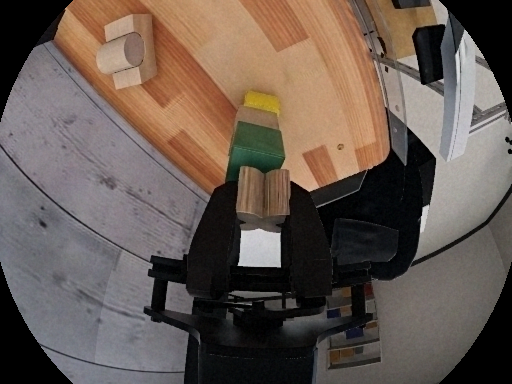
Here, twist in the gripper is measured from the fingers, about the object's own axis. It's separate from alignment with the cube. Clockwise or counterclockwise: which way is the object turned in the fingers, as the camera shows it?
clockwise

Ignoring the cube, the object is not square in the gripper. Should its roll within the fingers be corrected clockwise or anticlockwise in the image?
Anticlockwise

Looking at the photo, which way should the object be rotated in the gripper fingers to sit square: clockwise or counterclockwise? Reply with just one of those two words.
counterclockwise

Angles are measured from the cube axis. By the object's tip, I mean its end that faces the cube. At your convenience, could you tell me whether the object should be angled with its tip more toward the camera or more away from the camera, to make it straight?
Away

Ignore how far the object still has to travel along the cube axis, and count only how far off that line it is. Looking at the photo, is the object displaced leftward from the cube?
No

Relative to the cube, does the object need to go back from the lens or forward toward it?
Forward toward the lens, 1.4 mm.

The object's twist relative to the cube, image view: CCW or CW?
CCW

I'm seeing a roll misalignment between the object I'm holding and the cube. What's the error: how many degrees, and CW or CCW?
11° CCW

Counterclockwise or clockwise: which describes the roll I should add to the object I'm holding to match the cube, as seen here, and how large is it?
Clockwise, 11°.
